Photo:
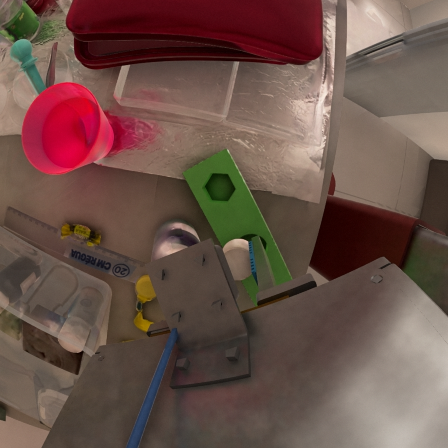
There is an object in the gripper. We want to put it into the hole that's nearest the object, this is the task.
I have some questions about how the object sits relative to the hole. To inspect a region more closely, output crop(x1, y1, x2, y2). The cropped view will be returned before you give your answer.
crop(190, 190, 300, 300)
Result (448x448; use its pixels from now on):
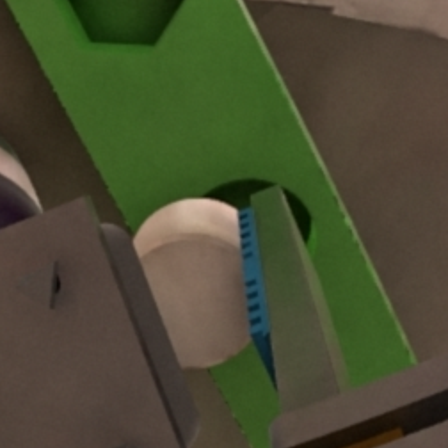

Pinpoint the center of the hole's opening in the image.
(247, 242)

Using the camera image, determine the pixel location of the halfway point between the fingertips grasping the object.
(194, 276)

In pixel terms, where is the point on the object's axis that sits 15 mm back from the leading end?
(191, 288)

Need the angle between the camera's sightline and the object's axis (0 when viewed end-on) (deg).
20

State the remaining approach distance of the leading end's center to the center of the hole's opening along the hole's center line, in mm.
23.2 mm

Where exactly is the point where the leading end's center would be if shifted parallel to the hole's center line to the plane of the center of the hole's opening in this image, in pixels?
(201, 225)

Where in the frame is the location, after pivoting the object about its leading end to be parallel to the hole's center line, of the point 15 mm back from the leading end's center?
(192, 290)

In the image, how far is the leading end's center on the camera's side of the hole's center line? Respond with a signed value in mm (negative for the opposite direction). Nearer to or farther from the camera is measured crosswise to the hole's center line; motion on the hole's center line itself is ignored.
3.6

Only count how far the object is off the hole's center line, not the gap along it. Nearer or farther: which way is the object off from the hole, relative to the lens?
Nearer

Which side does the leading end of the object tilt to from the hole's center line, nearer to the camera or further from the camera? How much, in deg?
2 degrees further

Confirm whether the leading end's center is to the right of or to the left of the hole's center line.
left

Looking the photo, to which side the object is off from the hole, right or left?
Left
